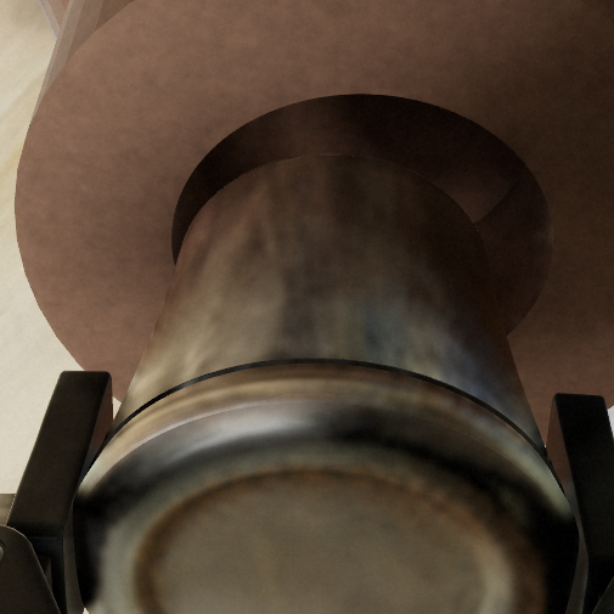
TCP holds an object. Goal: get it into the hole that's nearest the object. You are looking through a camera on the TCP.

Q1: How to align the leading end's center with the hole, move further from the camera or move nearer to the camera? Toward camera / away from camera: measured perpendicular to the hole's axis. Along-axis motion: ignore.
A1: Further
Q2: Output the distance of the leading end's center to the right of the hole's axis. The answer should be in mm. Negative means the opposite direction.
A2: -4.4
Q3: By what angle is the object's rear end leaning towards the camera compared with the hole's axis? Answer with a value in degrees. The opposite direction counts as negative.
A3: 1
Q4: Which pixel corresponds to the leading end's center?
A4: x=332, y=276
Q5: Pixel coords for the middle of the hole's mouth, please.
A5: x=360, y=251
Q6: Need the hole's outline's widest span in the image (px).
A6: 381 px
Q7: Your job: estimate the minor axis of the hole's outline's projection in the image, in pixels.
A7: 290 px
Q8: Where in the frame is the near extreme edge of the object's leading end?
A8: x=335, y=149
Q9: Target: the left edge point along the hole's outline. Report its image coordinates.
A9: x=171, y=246
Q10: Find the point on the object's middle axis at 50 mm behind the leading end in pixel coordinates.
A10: x=321, y=521
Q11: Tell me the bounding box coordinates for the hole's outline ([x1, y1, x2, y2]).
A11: [172, 94, 553, 385]
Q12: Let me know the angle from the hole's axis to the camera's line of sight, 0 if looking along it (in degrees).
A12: 40°
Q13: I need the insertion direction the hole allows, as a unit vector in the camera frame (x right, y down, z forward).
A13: [0.07, -0.65, 0.76]
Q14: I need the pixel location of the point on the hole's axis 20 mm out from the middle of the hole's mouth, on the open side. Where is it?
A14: x=358, y=334
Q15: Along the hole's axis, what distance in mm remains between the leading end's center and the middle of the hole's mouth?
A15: 10.7 mm
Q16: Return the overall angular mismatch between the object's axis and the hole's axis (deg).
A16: 1°
